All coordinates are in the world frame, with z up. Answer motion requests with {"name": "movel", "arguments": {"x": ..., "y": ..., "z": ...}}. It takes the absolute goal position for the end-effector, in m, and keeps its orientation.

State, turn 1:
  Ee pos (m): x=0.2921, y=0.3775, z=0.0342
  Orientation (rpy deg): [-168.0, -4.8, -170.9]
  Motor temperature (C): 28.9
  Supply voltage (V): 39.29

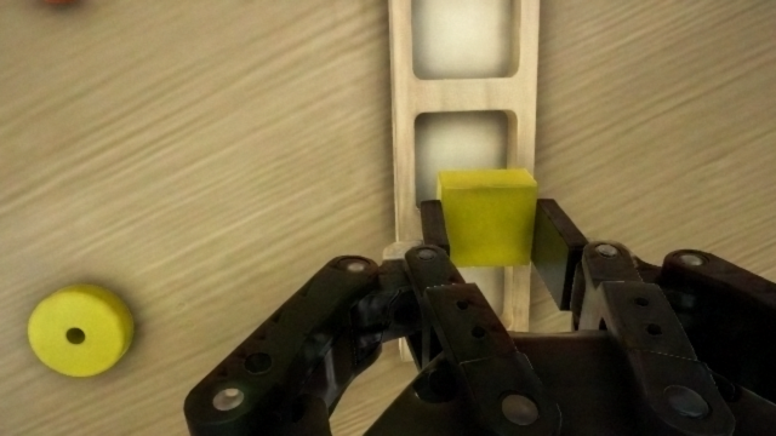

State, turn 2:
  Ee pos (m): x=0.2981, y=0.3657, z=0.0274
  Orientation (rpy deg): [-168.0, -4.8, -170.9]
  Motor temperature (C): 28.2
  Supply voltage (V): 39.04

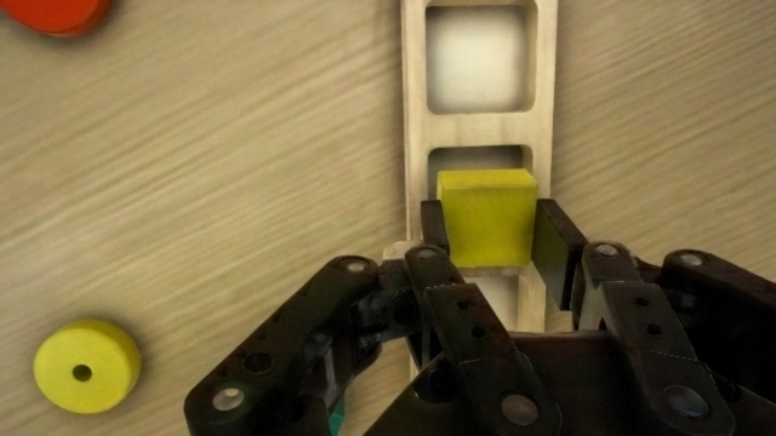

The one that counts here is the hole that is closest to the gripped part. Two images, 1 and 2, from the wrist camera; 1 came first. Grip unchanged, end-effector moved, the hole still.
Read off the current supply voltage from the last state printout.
39.04 V

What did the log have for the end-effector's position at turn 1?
x=0.2921, y=0.3775, z=0.0342
